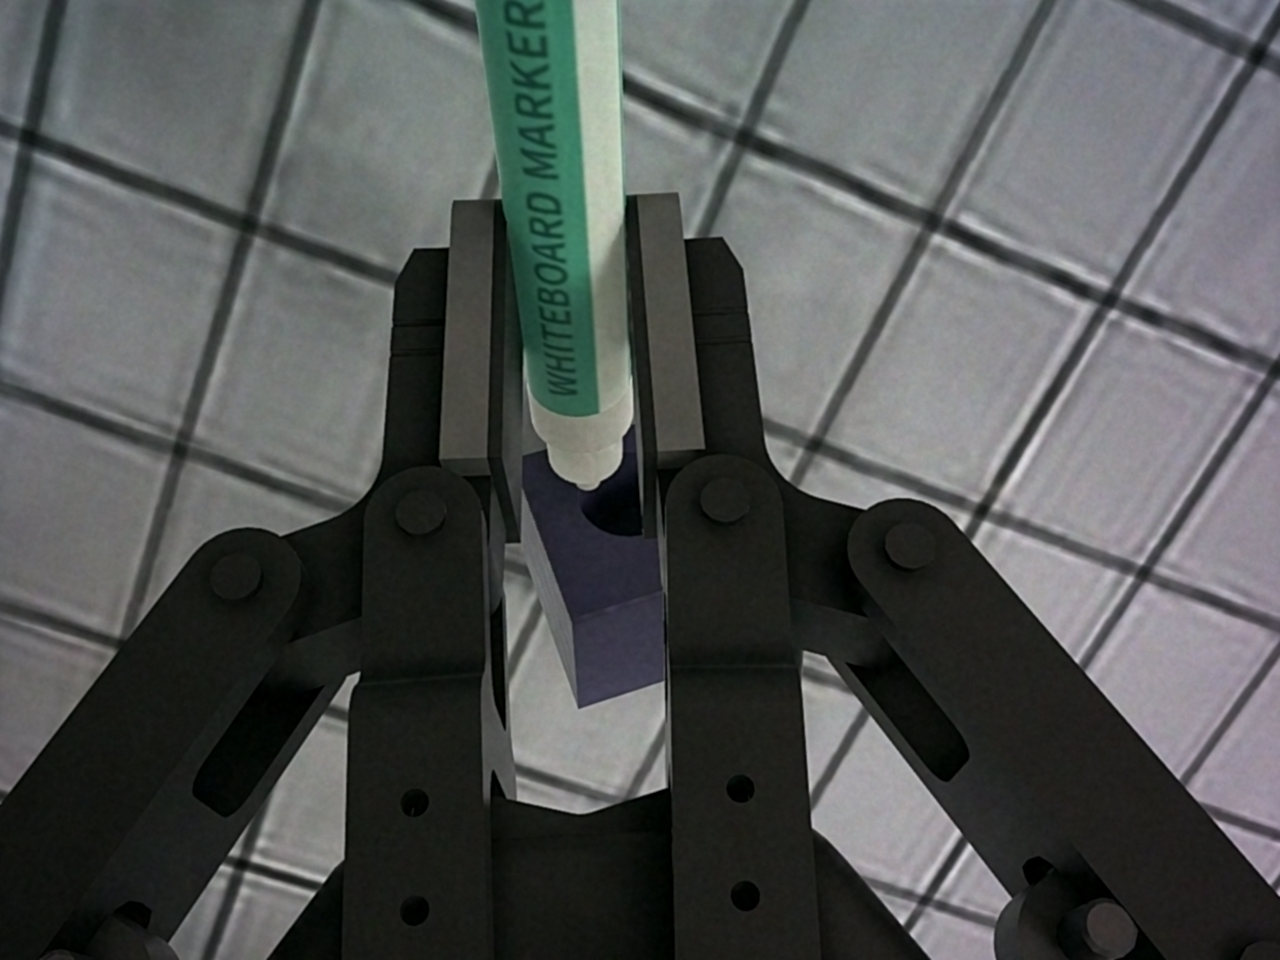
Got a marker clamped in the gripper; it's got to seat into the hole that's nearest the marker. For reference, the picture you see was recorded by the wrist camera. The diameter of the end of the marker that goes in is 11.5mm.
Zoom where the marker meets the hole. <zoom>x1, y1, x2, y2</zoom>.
<zoom>390, 300, 720, 630</zoom>
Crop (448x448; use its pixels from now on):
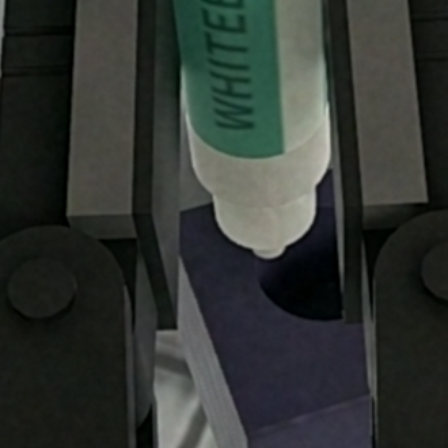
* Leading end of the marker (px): (269, 253)
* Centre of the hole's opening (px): (323, 262)
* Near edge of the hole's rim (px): (324, 321)
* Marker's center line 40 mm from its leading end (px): (249, 20)
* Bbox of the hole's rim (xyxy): [254, 206, 391, 321]
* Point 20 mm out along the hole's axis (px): (323, 160)
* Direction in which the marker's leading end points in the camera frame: [0.01, 0.57, 0.82]
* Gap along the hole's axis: 2.0 mm
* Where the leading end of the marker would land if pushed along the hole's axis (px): (269, 263)
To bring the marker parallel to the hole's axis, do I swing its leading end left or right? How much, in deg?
Left, 1 deg
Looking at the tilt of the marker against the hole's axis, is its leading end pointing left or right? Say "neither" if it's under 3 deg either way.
neither
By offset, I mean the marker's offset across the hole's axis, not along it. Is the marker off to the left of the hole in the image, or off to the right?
It's off to the left.
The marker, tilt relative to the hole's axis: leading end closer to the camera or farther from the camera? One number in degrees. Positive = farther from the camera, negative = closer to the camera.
-1
